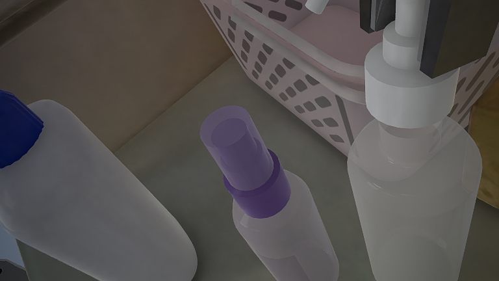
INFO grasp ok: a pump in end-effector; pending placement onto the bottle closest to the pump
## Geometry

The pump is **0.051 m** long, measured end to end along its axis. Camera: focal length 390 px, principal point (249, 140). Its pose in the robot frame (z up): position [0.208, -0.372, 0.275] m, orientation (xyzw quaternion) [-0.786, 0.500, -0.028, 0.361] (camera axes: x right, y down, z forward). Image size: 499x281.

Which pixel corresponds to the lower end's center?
(408, 100)

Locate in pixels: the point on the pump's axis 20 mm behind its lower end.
(409, 45)

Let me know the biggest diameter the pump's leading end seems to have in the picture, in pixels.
88

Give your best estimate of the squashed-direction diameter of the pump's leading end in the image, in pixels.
55

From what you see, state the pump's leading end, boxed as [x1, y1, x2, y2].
[365, 74, 453, 130]

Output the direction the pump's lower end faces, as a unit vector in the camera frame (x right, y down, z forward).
[0.26, 0.67, 0.69]

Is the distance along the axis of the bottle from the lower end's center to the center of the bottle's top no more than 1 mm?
no

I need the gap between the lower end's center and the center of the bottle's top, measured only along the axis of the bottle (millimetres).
19.3

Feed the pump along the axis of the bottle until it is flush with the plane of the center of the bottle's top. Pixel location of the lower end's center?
(409, 138)

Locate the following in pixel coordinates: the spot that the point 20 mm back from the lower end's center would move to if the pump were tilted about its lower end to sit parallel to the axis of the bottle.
(406, 50)

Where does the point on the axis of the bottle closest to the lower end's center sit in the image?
(409, 102)

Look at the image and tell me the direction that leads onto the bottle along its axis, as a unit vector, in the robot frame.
[0.00, 0.00, -1.00]

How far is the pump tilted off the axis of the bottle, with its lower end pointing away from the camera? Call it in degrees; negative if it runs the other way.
-5.7

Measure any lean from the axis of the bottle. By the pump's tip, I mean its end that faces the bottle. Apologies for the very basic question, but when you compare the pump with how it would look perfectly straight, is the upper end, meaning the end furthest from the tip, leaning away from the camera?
Yes

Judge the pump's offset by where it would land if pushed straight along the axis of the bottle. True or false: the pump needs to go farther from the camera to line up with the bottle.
False

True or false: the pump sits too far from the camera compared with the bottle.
True

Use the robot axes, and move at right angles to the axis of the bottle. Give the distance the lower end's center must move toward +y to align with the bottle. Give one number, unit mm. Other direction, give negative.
-0.5

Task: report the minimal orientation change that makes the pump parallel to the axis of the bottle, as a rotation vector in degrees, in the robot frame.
[0, -6, 0]

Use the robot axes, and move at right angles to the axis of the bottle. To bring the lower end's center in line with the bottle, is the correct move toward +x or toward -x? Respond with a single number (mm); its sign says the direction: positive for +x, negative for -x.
-0.5

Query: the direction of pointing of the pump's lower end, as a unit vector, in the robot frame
[-0.11, 0.00, -0.99]

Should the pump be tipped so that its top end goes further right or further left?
left

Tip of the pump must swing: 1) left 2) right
2
